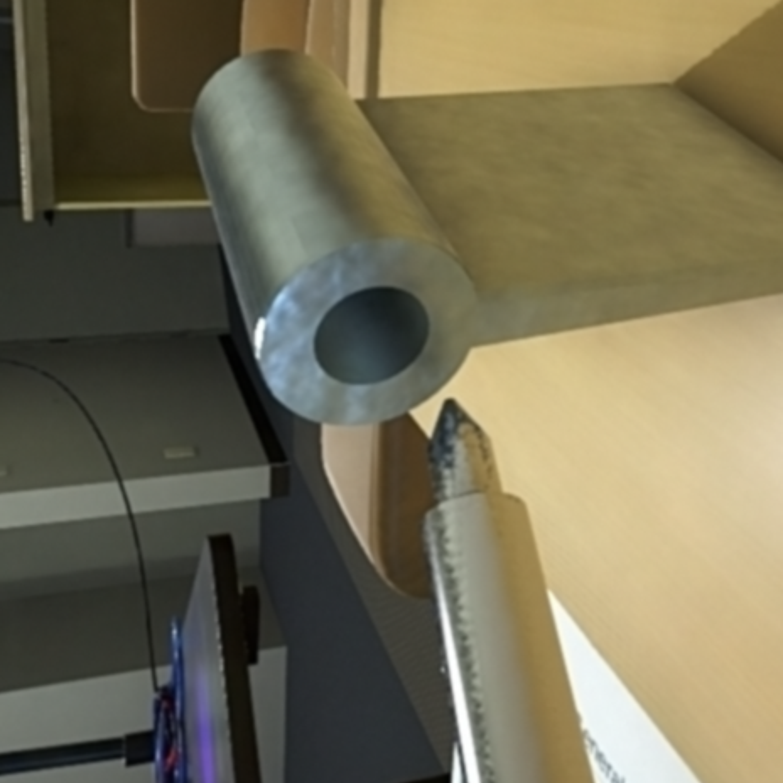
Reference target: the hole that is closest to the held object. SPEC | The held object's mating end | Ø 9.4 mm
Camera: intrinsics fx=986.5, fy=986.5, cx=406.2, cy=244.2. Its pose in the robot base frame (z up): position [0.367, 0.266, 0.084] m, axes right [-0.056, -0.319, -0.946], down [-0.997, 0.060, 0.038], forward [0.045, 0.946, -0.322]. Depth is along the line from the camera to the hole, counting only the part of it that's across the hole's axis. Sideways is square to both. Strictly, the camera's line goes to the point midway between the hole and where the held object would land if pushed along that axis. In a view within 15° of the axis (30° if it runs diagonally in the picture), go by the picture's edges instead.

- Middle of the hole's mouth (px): (372, 337)
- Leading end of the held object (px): (449, 401)
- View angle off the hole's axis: 39°
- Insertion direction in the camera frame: [-0.30, -0.50, 0.81]
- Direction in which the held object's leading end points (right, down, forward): [-0.14, -0.74, 0.66]
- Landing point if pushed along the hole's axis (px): (439, 382)
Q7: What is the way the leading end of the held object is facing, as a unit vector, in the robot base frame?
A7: [0.77, 0.63, -0.11]
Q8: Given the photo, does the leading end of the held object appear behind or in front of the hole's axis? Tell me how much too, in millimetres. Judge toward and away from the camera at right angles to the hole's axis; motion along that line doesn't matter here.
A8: 9 mm behind
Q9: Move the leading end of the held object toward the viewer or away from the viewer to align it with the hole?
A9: Toward
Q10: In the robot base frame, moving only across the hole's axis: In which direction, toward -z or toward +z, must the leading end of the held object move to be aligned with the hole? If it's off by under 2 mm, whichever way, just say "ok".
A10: +z
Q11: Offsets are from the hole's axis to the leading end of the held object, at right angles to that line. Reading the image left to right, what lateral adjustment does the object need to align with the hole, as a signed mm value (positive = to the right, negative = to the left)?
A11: -4 mm
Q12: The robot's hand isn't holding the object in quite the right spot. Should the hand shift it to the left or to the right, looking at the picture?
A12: It should shift it to the left.
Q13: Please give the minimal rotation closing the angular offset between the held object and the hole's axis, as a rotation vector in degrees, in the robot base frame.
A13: [5, -3, 18]
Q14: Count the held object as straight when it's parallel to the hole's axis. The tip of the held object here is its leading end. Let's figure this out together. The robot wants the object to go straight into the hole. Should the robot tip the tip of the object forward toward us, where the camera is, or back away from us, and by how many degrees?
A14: Back away from us, 13 degrees.
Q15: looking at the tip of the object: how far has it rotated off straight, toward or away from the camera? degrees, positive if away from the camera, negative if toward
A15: -13°
